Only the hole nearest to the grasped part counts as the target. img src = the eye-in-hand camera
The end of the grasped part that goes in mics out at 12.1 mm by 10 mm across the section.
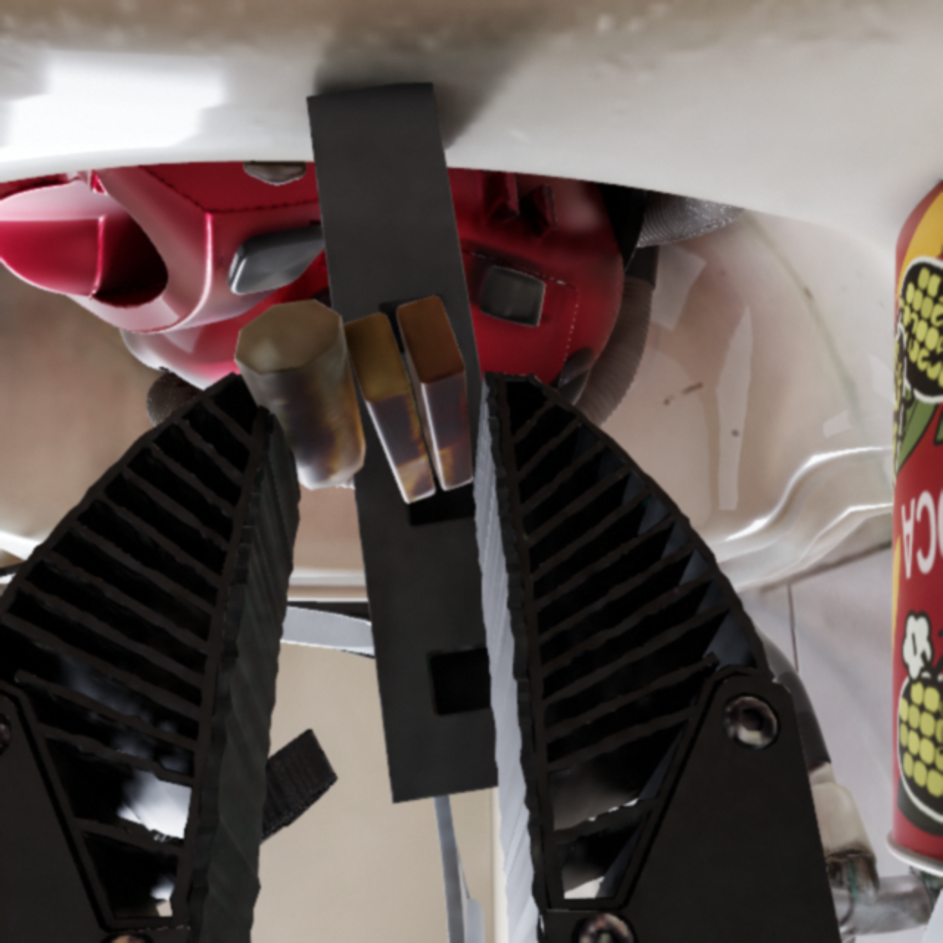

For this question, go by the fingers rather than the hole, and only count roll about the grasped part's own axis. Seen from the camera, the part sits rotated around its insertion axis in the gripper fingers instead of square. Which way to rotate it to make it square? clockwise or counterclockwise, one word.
clockwise

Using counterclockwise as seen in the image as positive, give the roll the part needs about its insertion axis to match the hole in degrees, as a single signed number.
-10

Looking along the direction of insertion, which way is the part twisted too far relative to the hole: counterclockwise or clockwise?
counterclockwise

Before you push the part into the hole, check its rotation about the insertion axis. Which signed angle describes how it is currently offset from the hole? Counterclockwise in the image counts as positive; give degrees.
+10°
